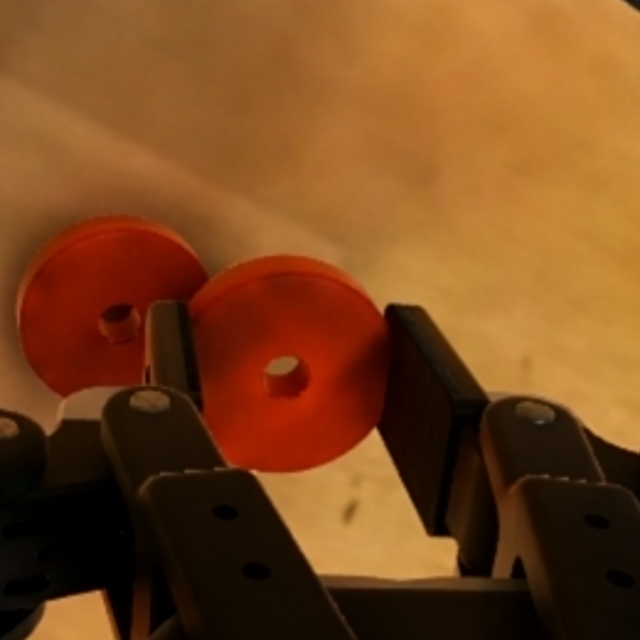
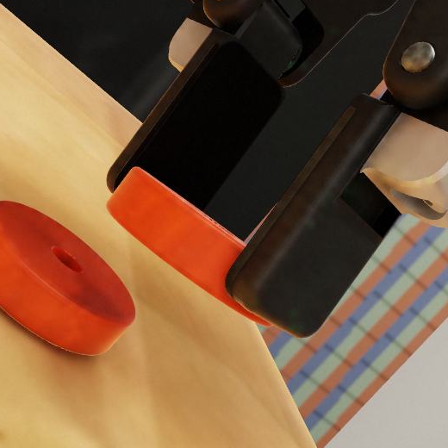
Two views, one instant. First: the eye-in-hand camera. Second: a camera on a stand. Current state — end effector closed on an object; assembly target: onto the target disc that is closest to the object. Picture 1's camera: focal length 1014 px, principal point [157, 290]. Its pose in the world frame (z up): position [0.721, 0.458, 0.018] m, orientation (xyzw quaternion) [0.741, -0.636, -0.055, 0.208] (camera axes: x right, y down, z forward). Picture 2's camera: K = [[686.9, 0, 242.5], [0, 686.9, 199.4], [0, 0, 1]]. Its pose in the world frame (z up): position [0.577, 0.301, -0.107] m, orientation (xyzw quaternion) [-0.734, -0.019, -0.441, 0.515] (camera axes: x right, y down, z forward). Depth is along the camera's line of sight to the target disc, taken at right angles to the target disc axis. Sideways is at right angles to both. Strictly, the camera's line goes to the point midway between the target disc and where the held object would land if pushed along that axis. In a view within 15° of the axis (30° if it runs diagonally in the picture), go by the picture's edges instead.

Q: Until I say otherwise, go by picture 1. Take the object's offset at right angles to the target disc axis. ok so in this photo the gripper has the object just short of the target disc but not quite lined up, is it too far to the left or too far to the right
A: too far to the right
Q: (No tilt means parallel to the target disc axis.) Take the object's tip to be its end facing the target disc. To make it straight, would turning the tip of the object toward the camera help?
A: Yes
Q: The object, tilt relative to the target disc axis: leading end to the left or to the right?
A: right
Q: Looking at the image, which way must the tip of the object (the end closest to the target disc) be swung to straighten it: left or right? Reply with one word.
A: left
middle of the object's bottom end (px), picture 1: [277, 354]
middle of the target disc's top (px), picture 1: [120, 324]
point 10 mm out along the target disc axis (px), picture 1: [128, 347]
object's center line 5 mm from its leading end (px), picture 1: [282, 367]
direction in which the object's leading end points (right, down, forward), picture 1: [-0.03, -0.36, 0.93]
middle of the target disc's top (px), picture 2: [67, 259]
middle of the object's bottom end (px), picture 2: [188, 266]
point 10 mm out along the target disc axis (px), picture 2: [99, 223]
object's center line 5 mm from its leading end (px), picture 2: [204, 244]
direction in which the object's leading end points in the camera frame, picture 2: [-0.59, 0.81, -0.03]
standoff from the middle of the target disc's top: 19 mm
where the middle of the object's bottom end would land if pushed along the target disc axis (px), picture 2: [120, 341]
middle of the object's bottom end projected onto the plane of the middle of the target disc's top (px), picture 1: [249, 311]
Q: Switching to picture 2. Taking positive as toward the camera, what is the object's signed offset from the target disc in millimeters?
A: +17 mm
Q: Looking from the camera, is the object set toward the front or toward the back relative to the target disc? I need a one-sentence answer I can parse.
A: It is set toward the front.
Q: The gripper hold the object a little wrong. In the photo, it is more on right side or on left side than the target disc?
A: Right side
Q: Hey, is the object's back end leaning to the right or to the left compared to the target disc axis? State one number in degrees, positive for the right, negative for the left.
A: -5
